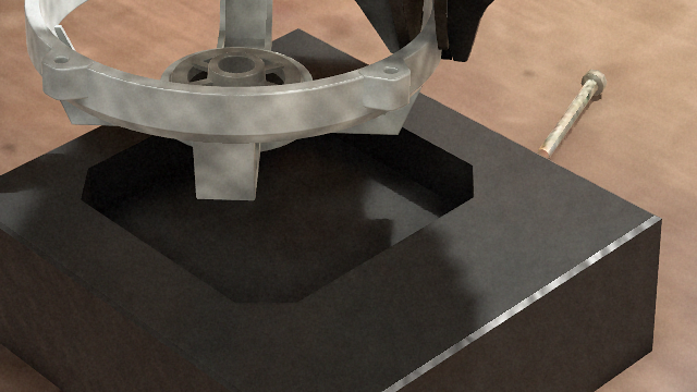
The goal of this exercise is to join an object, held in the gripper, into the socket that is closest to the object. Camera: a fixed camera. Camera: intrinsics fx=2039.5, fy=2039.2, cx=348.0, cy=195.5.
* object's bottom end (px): (236, 117)
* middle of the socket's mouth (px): (278, 182)
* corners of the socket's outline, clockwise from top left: (56, 184), (289, 66), (501, 180), (264, 321)
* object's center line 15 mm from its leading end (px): (236, 55)
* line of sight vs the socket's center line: 55 degrees
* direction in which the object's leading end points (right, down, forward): [-0.03, 0.86, 0.51]
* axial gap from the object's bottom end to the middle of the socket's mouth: 11 mm
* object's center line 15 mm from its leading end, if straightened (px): (232, 58)
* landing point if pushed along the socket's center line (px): (239, 158)

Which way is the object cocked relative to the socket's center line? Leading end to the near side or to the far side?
near side

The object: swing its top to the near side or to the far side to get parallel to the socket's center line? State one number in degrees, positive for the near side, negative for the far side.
4

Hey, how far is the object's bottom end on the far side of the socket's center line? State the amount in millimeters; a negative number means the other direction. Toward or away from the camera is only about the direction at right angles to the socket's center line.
10

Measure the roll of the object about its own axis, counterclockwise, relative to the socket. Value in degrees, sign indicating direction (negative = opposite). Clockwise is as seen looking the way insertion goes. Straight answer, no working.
1

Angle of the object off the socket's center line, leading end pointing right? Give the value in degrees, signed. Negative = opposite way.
-4

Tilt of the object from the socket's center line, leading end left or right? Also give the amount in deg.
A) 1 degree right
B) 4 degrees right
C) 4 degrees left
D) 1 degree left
C
